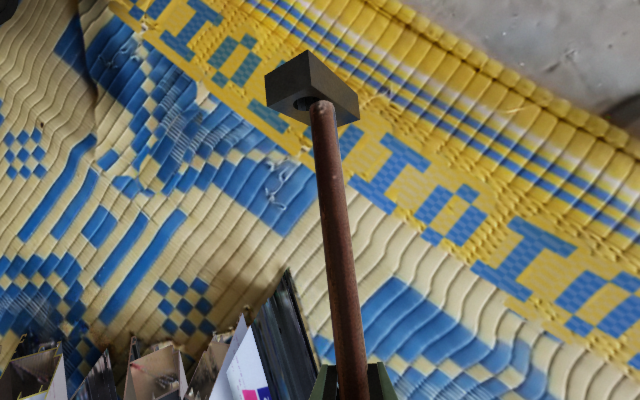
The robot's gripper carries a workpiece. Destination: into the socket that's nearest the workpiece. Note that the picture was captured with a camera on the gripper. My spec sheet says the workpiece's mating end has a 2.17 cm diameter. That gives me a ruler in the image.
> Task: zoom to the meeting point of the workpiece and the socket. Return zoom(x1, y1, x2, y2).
zoom(230, 70, 390, 230)
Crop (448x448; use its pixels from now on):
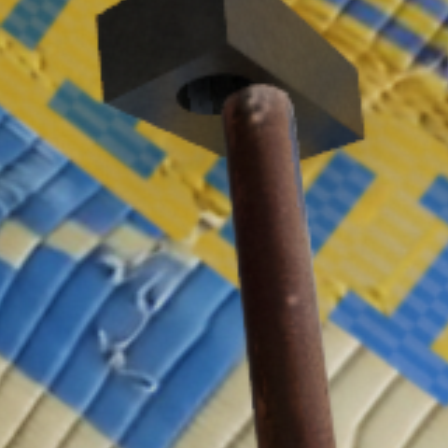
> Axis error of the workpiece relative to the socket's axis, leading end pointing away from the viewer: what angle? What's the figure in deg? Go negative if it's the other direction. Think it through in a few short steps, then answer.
If it were straight, the workpiece would be seen about 64° from end-on
It's seen about 58° from end-on
Its back end leans 64 - 58 = 6° toward the viewer, so its leading end points away from the viewer
=> 6
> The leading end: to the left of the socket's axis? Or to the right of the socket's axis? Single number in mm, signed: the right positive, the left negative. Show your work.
Leading end at (256, 104), socket at (218, 95)
Gap along the axis ≈ 5.2 mm
Pushed straight in, it lands at (254, 88)
Its miss has a component of 36.9 px to the right
Scale that way ≈ 3.26 px/mm
Offset = 36.9 / 3.26 = 11.3 mm
=> 11.3
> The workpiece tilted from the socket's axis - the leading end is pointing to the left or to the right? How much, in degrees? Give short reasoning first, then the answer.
Leading end at (256, 104)
50 mm back along its center line: (274, 260)
If it were straight, that would be at (272, 265)
The difference has a component of 1.8 px to the right
At about 3.39 px/mm, that's 1.8 / 3.39 = 0.5 mm
Its back end leans asin(0.5 / 50) = 1° that way, so its leading end points to the left
=> Left, 1°
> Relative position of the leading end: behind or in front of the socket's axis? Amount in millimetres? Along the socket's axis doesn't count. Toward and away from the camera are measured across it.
In front, 2.1 mm
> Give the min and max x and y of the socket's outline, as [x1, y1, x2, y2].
[176, 73, 259, 115]
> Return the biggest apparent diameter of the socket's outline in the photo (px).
83 px
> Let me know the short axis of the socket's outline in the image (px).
41 px
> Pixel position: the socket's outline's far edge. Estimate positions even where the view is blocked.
(221, 114)
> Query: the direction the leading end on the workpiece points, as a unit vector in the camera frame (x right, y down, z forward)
[-0.11, -0.98, 0.18]
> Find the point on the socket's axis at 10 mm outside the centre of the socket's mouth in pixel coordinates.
(221, 127)
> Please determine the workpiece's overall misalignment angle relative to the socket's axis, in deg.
6°
